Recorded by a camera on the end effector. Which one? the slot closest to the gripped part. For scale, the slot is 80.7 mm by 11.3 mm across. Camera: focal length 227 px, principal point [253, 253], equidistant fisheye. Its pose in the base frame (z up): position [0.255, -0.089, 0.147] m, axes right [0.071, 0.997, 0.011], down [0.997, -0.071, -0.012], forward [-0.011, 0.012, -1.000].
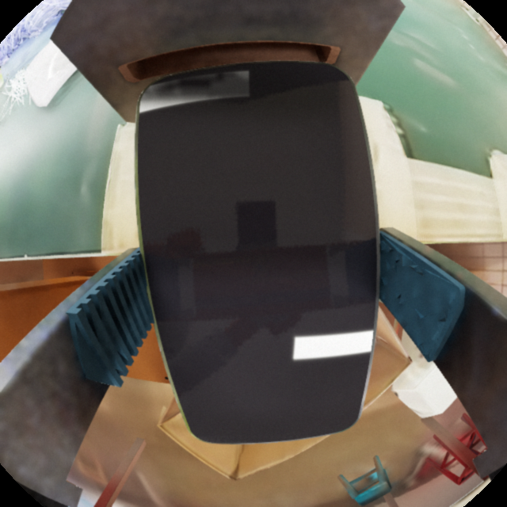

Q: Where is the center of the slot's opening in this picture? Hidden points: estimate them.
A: [227, 53]
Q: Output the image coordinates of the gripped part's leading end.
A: [243, 68]
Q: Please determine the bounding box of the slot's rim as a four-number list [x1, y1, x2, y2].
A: [125, 46, 332, 81]
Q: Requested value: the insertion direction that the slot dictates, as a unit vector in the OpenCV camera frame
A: [-0.07, -1.00, 0.01]
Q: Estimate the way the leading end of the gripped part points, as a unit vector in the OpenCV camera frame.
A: [-0.09, -0.99, -0.12]
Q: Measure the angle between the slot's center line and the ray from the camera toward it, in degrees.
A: 39°
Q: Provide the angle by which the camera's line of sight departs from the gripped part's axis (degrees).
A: 50°
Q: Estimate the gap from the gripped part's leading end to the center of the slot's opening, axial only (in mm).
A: 8.9 mm
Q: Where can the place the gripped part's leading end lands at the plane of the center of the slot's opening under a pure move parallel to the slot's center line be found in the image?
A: [242, 55]
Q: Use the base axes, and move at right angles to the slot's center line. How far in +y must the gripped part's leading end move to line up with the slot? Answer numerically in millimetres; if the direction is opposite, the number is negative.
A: -5.8
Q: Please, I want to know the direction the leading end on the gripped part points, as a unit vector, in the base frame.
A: [-0.99, -0.02, 0.13]
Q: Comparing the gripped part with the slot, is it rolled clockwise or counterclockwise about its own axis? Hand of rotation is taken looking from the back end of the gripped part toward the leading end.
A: Counterclockwise
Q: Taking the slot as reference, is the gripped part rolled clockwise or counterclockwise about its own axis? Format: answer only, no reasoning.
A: Counterclockwise
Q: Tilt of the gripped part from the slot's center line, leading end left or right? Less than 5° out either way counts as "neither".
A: neither
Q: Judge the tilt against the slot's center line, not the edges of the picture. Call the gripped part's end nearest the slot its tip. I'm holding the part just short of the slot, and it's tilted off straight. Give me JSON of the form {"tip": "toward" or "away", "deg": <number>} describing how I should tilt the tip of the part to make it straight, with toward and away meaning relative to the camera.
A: {"tip": "away", "deg": 8}
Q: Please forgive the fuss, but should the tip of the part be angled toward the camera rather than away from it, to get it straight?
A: No
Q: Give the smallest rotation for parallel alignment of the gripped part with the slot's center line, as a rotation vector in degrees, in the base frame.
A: [0, -8, -1]
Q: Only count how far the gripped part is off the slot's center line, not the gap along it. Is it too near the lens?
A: No
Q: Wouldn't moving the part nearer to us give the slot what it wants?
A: Yes
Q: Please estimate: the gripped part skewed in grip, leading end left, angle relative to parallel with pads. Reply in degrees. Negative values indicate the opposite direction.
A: 0
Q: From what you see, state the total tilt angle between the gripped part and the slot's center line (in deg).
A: 8°
